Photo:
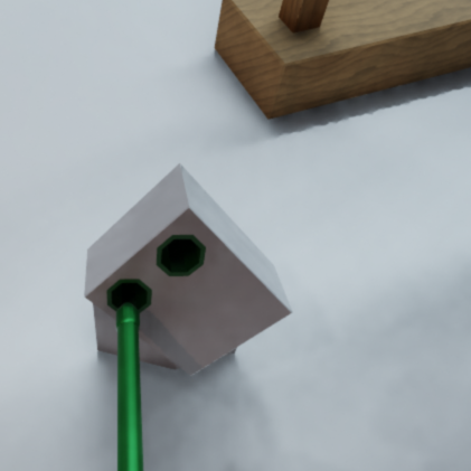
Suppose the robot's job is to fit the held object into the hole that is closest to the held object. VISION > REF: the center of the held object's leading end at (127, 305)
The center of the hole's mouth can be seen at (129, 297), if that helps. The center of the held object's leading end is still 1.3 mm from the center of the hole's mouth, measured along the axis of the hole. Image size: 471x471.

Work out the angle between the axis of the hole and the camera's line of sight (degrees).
38
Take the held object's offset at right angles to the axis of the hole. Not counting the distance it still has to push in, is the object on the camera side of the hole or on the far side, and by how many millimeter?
On the far side, 1.6 mm.
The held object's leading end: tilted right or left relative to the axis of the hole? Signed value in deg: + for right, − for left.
0
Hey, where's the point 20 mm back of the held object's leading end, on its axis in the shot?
(128, 364)
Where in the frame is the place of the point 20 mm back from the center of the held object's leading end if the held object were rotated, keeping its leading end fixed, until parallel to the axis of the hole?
(129, 359)
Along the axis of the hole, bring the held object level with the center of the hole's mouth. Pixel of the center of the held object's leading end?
(127, 302)
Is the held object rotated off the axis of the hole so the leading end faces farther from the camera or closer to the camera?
closer
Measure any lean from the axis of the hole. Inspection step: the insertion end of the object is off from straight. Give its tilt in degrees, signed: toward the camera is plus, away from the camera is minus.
5°
